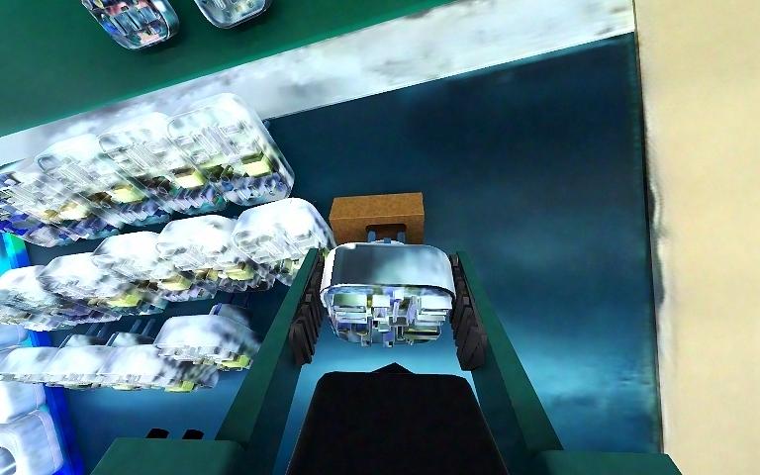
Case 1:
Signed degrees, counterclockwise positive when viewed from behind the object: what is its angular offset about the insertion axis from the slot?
-7

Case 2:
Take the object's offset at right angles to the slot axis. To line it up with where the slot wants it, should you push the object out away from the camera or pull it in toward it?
Pull in

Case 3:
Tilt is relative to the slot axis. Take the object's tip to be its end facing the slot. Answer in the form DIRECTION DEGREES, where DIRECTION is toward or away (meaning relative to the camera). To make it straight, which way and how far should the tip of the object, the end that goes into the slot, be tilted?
away 7
